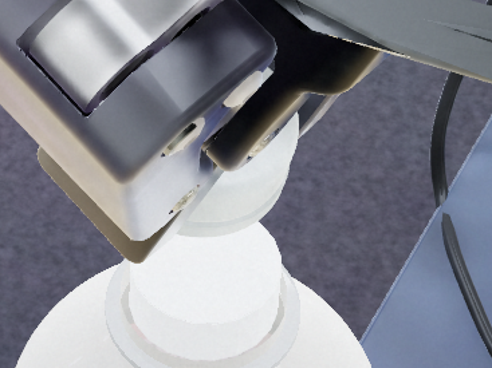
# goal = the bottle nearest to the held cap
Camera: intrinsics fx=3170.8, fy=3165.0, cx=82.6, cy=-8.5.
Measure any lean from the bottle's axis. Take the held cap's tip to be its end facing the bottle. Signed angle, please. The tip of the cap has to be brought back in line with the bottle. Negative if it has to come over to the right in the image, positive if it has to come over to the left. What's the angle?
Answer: -11°
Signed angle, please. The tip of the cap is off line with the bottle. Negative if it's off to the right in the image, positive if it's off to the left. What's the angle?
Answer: 11°
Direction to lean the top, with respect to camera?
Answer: Away from the camera.
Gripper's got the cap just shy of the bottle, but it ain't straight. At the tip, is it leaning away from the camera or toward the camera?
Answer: Away
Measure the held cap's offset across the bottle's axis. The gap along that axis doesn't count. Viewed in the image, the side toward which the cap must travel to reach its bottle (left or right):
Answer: Right
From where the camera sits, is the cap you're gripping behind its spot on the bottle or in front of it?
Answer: Behind
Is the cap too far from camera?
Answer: Yes
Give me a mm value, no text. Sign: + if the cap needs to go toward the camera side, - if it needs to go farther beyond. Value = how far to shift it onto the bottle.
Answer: 2
